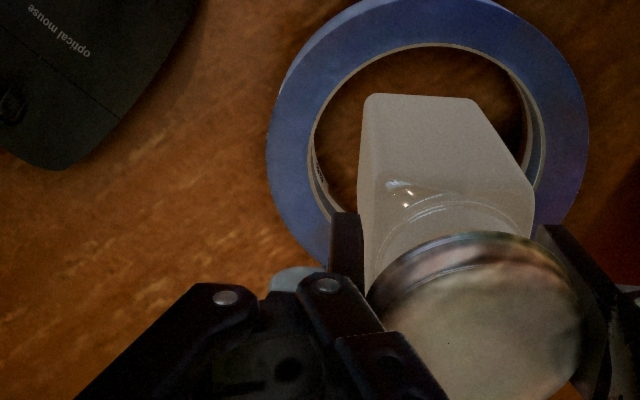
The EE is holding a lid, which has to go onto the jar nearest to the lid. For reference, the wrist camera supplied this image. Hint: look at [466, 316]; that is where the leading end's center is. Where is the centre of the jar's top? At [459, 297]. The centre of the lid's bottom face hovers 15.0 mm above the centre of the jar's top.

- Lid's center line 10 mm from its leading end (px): [476, 350]
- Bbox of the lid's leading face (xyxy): [360, 228, 574, 389]
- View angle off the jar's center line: 34°
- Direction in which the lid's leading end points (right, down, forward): [0.00, -0.54, 0.84]
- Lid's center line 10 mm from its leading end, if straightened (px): [475, 344]
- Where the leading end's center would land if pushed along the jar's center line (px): [455, 279]

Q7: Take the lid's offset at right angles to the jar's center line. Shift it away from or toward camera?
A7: Away

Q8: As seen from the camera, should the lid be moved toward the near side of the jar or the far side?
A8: far

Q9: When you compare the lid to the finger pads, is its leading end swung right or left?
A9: Left

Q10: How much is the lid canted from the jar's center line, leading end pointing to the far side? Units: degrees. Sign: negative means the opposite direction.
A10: -9

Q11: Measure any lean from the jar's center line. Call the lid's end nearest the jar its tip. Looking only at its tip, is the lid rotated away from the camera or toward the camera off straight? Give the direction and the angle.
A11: Toward the camera, 9°
